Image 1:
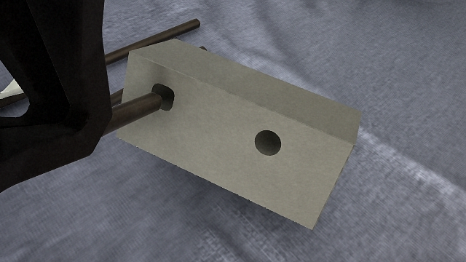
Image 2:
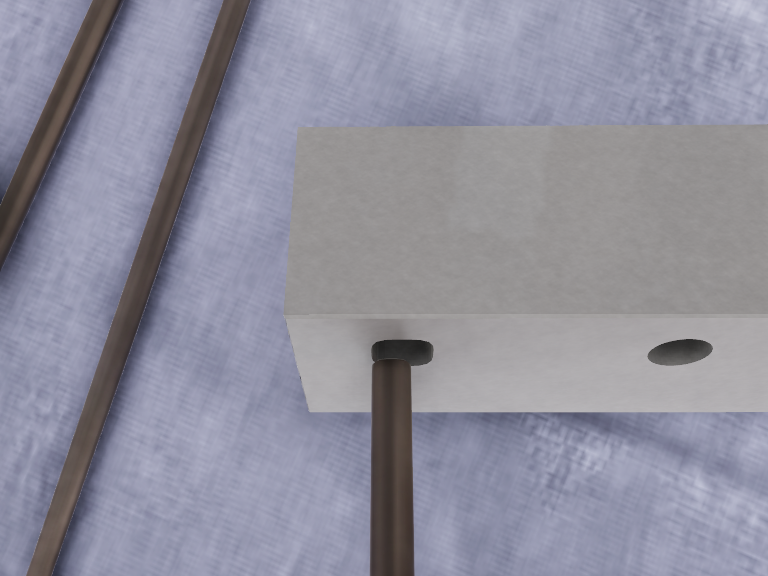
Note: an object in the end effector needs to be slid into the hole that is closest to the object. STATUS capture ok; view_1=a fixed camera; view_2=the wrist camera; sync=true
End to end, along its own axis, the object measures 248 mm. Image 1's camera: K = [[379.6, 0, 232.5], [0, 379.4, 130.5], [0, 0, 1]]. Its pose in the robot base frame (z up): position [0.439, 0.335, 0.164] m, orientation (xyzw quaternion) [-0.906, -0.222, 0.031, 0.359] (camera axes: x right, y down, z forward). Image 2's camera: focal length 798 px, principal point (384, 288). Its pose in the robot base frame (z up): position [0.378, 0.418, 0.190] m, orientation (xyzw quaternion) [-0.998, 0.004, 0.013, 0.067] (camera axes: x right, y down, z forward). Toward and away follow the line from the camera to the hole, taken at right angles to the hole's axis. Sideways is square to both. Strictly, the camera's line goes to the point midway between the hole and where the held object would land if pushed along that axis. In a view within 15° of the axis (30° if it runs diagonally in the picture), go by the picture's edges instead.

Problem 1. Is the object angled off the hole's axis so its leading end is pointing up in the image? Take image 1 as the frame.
No

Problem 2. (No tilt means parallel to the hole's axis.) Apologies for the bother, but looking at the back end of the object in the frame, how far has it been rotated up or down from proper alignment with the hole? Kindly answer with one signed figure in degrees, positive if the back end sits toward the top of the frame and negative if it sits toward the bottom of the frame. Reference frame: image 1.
+2°

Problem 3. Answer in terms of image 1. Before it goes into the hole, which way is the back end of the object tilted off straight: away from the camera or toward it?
The back end is tilted 3° toward the camera.

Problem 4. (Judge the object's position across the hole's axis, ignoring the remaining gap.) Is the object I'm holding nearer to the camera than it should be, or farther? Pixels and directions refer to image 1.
It's farther than it should be.

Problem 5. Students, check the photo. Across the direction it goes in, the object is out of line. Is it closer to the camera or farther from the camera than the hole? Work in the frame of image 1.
Farther
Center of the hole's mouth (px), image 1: (162, 97)
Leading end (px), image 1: (155, 100)
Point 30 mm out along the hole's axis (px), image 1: (112, 122)
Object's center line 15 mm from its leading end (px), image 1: (133, 110)
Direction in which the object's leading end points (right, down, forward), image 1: [0.33, -0.29, 0.90]
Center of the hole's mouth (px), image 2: (402, 353)
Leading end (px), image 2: (391, 365)
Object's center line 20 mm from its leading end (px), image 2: (391, 486)
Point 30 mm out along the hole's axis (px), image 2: (403, 546)
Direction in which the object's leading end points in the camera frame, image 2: [0.00, -0.83, 0.55]
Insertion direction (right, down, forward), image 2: [0.00, -0.87, 0.50]
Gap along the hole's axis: 1.3 mm
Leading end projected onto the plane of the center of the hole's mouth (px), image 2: (391, 358)
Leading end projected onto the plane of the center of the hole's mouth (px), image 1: (157, 99)
